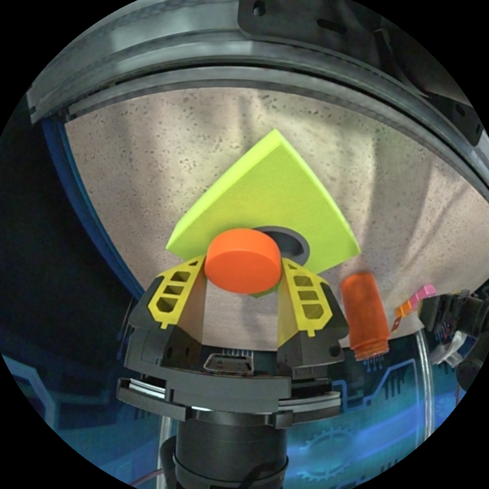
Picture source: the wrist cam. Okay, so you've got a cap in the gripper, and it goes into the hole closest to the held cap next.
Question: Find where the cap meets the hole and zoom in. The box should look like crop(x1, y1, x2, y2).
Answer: crop(140, 140, 320, 320)
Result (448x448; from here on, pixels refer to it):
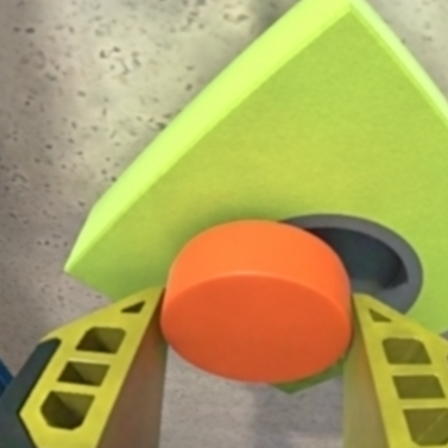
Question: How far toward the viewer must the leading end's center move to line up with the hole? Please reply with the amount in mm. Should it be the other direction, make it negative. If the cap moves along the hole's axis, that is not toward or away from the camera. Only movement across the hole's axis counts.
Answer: -7
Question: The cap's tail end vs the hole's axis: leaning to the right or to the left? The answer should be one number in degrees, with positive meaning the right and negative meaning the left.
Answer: 1
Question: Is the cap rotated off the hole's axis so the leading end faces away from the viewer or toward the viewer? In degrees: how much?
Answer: 1° away
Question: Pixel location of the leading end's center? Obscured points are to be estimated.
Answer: (259, 285)
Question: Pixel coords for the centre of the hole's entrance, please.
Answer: (323, 289)
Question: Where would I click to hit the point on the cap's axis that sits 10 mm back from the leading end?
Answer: (257, 313)
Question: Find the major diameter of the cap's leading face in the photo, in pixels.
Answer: 173
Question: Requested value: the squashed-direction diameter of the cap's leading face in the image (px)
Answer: 114
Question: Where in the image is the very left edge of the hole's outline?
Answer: (237, 286)
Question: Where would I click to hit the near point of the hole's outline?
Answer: (330, 226)
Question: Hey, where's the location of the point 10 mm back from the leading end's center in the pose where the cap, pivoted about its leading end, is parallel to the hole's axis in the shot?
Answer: (256, 314)
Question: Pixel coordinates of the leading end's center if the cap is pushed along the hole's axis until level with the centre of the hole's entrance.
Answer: (260, 273)
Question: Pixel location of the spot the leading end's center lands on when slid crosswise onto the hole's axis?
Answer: (323, 301)
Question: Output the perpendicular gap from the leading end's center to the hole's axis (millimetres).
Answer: 20
